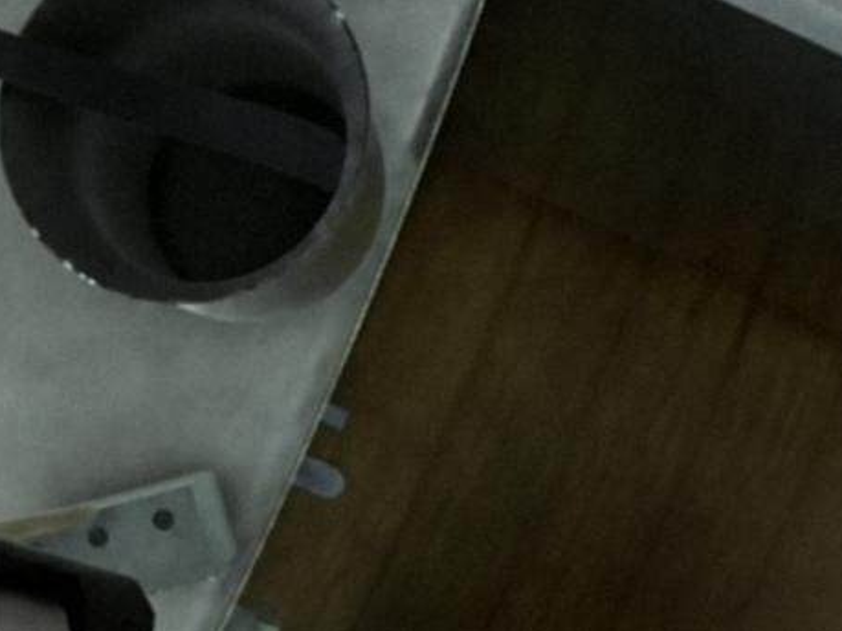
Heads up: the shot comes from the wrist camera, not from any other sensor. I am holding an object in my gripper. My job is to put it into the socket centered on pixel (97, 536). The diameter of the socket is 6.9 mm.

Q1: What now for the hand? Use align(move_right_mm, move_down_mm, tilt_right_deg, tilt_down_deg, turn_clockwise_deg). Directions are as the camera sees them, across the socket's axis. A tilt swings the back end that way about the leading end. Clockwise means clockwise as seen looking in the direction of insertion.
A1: align(2.6, 7.9, 5, 4, 0)

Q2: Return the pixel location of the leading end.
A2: (89, 512)

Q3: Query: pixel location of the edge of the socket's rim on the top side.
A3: (97, 525)

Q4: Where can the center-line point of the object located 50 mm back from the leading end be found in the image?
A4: (29, 525)

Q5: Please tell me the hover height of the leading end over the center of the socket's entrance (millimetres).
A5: 1 mm

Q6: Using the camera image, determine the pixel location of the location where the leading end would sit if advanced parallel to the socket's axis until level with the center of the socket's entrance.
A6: (90, 511)

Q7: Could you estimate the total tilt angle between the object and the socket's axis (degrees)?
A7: 6.0°
